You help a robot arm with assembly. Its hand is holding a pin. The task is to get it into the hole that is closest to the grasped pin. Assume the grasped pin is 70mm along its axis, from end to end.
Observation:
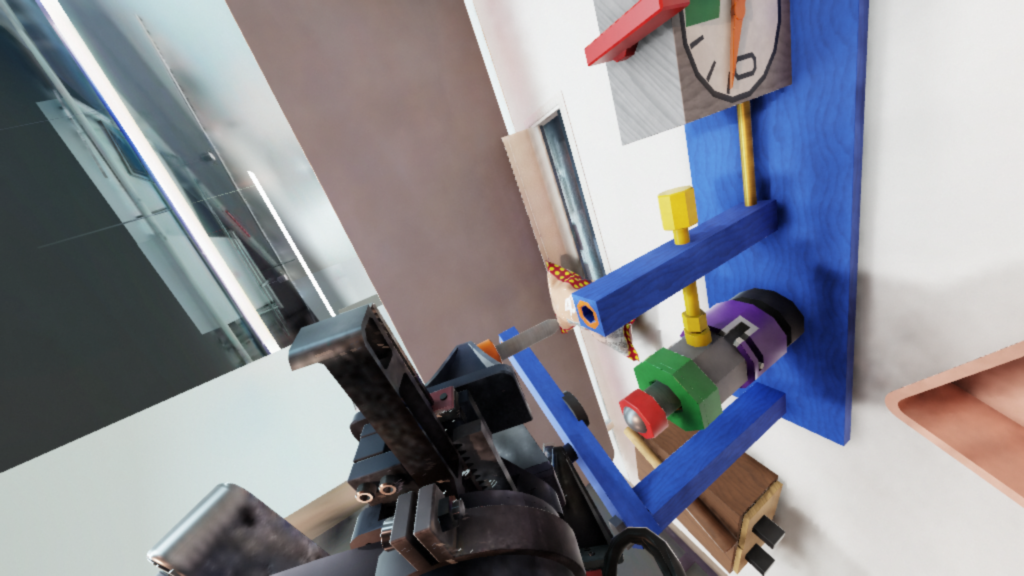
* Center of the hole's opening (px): (587, 314)
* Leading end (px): (557, 323)
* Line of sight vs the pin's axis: 70°
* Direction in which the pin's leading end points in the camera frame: [0.88, -0.40, 0.27]
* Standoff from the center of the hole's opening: 21 mm
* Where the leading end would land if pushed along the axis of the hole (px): (582, 309)
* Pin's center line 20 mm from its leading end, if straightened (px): (531, 337)
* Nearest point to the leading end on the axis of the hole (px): (561, 329)
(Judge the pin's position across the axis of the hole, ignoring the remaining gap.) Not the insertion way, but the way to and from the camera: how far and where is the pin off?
2 mm too far from the camera
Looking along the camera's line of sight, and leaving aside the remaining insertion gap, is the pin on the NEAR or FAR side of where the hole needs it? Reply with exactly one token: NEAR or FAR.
FAR
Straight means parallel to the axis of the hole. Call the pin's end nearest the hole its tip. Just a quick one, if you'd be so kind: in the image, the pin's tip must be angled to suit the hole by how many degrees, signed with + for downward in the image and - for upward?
-2°
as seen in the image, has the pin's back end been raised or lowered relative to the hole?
it's been raised.
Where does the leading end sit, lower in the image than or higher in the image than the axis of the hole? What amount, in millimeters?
5 mm higher
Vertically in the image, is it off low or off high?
High
